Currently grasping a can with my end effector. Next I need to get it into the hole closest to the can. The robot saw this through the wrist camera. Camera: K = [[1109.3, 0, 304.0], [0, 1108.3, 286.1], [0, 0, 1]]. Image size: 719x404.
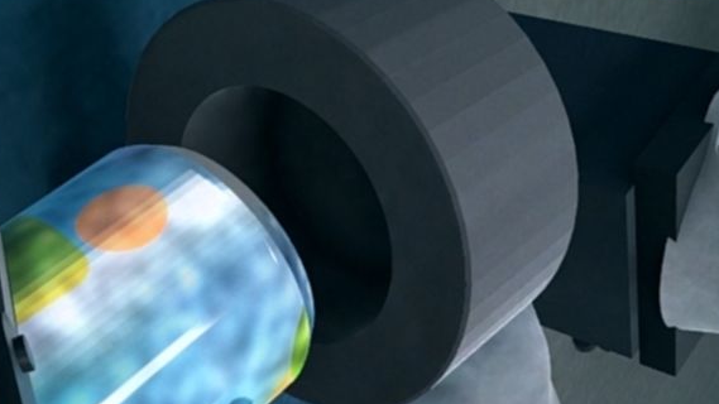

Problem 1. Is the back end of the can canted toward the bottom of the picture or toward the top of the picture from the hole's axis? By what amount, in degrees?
Down, 6 degrees

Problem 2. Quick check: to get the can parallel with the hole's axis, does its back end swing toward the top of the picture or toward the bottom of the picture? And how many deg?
Up, 6 degrees

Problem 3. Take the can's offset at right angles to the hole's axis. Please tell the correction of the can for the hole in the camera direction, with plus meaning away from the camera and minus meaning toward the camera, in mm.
+7.9 mm

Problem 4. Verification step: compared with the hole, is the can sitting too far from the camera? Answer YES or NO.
NO

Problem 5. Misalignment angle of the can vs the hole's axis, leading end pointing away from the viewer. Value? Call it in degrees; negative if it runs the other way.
-7

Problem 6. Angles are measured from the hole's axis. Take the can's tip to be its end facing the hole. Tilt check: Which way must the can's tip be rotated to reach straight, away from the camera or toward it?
The tip must be rotated 7° away from the camera.
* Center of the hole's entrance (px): (278, 220)
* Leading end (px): (220, 253)
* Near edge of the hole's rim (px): (364, 168)
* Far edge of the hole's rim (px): (208, 262)
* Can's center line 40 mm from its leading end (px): (62, 378)
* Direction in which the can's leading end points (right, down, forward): [0.65, -0.56, 0.52]
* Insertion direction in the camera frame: [0.64, -0.43, 0.63]
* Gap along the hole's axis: 23.5 mm
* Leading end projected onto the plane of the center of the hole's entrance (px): (299, 206)
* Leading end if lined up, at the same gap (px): (200, 267)
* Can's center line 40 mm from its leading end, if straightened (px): (58, 351)
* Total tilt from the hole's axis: 10 degrees
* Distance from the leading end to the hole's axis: 7.9 mm
